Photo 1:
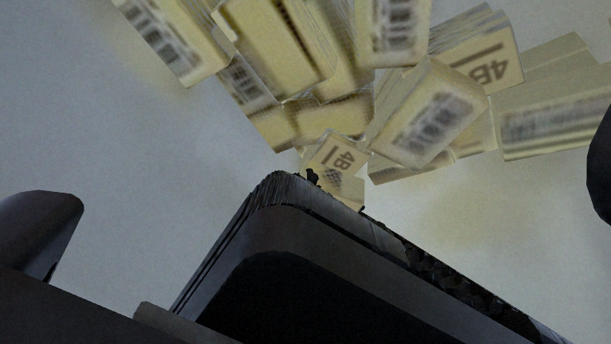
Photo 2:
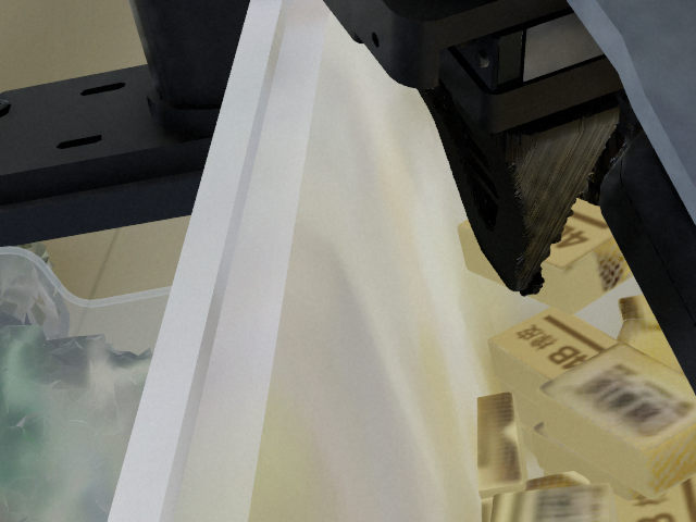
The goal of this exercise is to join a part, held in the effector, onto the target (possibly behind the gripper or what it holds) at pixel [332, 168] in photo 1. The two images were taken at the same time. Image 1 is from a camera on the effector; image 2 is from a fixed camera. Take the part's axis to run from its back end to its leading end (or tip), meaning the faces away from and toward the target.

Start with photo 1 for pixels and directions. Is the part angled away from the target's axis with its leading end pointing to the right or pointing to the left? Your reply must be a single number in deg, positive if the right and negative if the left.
-1
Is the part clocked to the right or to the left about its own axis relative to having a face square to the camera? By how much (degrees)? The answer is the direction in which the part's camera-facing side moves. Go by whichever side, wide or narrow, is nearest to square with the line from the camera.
right, 16 degrees
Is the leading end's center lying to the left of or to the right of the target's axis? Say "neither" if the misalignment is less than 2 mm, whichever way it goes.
left
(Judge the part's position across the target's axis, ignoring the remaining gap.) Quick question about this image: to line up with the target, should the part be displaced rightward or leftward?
It should be displaced rightward.
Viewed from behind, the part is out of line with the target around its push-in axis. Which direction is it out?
Counterclockwise
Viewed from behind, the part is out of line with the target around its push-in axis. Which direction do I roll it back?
Clockwise
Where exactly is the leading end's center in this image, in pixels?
(318,197)
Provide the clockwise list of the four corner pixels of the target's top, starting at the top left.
(329,134), (373,156), (334,197), (295,179)
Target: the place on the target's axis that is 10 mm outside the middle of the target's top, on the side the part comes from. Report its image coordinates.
(330,187)
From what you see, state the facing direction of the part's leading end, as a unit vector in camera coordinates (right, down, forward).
[0.13, -0.70, 0.71]
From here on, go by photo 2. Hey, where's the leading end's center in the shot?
(555,269)
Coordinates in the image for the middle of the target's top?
(559,343)
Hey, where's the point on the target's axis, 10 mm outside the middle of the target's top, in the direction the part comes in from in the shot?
(550,302)
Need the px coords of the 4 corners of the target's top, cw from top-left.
(484,338), (556,301), (637,349), (562,389)
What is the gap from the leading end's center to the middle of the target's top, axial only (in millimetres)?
16 mm
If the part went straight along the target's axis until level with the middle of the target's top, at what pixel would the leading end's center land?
(568,334)
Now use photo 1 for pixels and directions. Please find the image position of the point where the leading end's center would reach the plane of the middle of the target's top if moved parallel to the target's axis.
(323,167)
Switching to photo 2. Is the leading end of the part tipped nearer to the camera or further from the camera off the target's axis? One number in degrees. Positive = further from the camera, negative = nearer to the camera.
+1
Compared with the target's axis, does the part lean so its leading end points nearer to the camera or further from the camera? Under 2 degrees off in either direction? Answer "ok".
ok
